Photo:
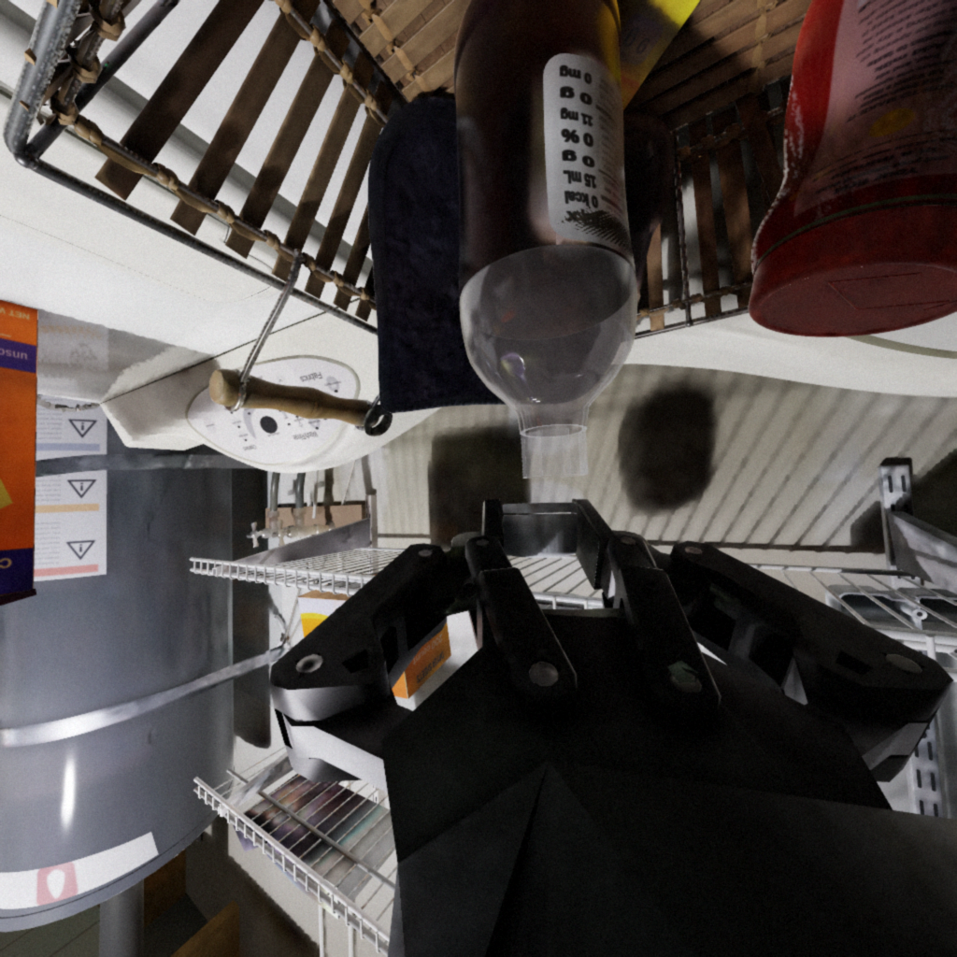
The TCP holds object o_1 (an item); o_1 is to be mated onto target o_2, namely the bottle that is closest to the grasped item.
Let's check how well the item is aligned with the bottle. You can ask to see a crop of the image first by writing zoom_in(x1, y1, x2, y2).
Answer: zoom_in(450, 420, 630, 600)
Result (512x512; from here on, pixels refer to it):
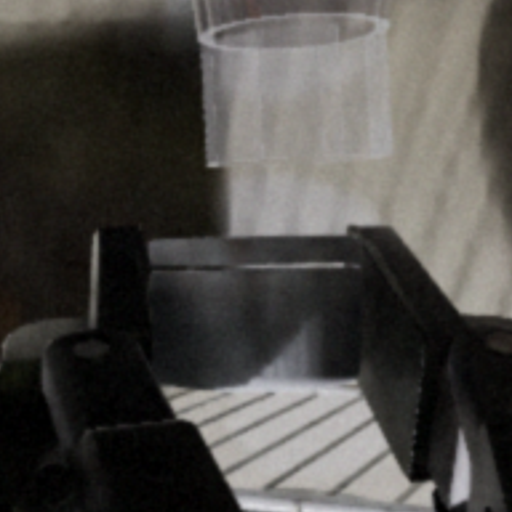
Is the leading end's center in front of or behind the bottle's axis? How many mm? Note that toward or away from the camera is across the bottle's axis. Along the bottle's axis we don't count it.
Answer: Unclear from this view: somewhere between 8.0 mm in front and 21.0 mm behind. A closer look or another angle would help.
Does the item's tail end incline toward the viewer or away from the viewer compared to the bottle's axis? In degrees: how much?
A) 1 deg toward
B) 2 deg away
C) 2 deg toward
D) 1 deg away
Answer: C
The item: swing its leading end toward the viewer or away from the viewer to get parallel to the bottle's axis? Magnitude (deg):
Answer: 2 deg toward
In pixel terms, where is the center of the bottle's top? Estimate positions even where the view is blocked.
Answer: [296, 161]
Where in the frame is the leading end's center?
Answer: [253, 238]
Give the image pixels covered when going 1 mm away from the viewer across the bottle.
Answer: 0.4
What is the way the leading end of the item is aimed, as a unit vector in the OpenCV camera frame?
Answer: [-0.02, -1.00, 0.09]
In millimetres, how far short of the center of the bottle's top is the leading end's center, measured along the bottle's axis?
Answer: 10.7 mm
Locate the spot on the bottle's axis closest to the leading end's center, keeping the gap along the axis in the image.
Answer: [300, 237]
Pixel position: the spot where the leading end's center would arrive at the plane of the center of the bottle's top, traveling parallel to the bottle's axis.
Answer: [250, 166]
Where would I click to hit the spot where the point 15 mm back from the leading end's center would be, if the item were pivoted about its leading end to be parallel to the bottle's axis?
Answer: [258, 340]
